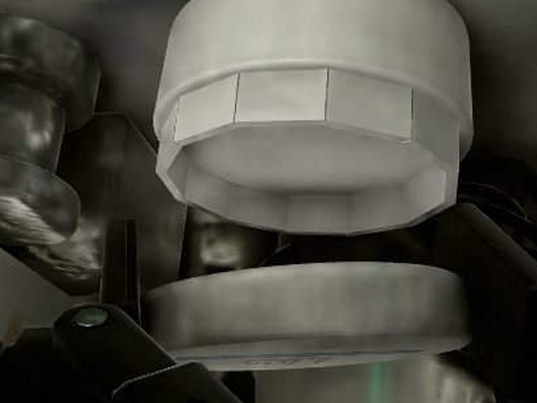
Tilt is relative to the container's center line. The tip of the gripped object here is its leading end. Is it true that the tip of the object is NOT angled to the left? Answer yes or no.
no
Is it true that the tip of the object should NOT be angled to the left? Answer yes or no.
yes
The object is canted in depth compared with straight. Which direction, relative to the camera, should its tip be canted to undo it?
Away from the camera
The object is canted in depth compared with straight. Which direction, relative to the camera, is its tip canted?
Toward the camera
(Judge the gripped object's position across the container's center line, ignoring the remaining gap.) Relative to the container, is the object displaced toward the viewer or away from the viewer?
Away from the viewer
